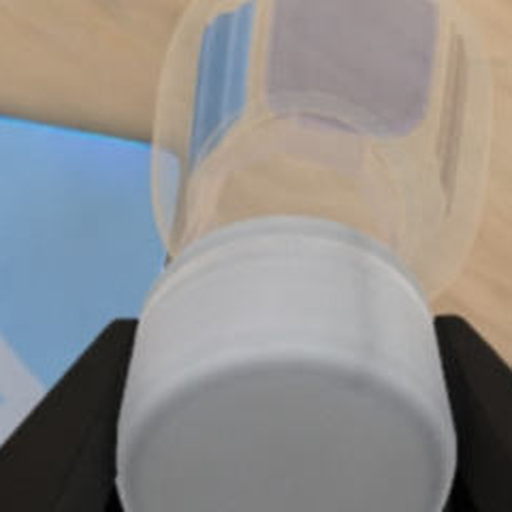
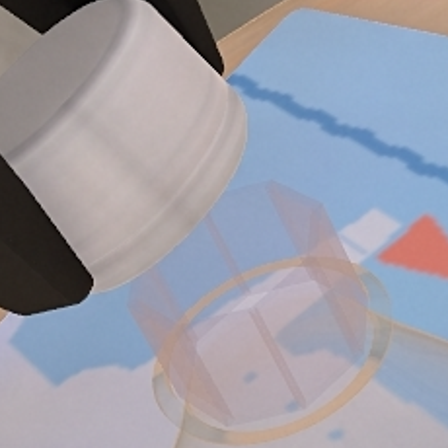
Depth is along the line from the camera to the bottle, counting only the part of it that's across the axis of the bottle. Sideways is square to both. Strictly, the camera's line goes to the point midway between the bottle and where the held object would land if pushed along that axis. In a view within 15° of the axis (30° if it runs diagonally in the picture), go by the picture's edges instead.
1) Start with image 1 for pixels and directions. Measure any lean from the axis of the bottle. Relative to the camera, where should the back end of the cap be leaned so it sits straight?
Toward the camera

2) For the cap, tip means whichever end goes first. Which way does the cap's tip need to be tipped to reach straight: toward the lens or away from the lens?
Away from the lens, by 18°.

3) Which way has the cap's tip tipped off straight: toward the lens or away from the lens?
Toward the lens, by 18°.

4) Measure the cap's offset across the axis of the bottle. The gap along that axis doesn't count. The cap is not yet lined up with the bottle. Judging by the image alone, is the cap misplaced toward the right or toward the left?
Toward the right

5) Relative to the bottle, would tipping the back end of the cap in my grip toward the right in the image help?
No

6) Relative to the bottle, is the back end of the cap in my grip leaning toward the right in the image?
Yes

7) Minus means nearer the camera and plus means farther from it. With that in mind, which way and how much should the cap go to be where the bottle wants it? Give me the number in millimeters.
-5.0 mm

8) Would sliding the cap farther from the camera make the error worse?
Yes
